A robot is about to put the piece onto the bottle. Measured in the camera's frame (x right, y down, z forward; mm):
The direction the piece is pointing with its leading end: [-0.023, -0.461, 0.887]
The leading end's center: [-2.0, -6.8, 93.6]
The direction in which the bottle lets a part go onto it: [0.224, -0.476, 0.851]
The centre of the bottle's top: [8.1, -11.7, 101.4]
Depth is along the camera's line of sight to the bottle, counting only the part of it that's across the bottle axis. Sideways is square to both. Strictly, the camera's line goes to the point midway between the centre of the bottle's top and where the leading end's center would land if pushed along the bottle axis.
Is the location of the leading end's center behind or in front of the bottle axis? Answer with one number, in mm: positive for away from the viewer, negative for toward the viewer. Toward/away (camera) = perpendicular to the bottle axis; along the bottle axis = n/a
+3.5

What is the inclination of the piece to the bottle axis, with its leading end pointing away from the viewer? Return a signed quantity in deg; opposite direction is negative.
+7

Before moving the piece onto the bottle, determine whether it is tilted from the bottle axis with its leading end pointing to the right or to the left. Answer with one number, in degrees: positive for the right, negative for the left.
-12

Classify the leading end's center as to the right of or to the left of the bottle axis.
Left
